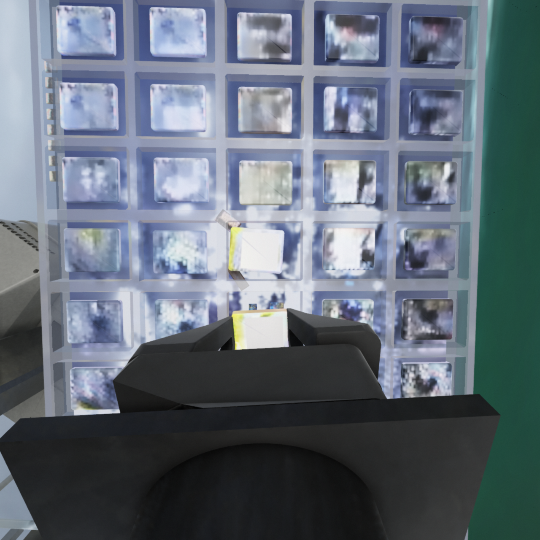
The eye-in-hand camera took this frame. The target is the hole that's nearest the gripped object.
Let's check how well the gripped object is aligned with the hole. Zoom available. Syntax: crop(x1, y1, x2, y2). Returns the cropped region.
crop(170, 220, 340, 390)
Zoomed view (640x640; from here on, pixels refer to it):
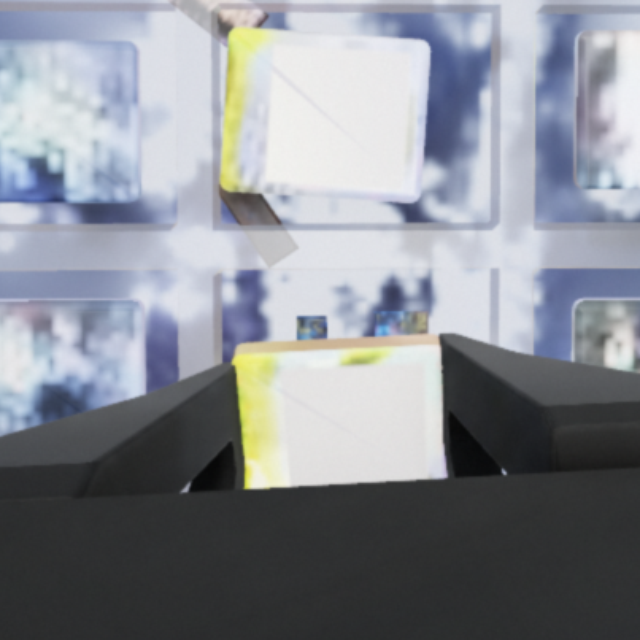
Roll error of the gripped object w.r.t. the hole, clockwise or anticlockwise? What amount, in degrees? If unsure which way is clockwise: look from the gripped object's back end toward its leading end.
3 degrees anticlockwise
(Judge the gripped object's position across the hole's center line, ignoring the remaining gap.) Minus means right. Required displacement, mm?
-2.4 mm
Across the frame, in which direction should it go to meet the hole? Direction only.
right
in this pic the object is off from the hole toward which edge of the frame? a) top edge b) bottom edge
b
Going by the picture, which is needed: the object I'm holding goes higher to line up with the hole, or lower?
higher
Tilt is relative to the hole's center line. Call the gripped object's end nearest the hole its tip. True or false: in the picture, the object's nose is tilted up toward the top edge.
True
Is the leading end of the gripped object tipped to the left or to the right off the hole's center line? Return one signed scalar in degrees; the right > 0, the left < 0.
0
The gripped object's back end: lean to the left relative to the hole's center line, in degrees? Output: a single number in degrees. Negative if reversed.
0
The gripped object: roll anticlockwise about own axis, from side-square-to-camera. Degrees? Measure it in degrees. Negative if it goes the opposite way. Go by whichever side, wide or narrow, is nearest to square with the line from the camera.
+3
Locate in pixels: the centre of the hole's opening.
(357,379)
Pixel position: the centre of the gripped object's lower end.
(342,410)
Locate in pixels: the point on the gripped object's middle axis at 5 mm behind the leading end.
(342,427)
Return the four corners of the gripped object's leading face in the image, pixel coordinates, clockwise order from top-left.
(233,341), (442,330), (445,476), (246,486)
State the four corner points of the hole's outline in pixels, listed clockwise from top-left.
(212,268), (500,267), (498,488), (214,491)
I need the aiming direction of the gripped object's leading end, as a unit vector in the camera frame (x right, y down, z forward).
[-0.03, -0.32, 0.95]
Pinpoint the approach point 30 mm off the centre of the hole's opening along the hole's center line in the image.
(360,432)
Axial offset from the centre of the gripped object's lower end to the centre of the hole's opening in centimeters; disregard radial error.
Unclear when looking along the axis: about 0.00 to 0.70 cm. A look from the side would settle it.
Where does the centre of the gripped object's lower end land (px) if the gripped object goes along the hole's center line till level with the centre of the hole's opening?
(342,403)
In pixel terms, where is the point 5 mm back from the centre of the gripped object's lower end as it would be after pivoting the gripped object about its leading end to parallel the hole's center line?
(342,419)
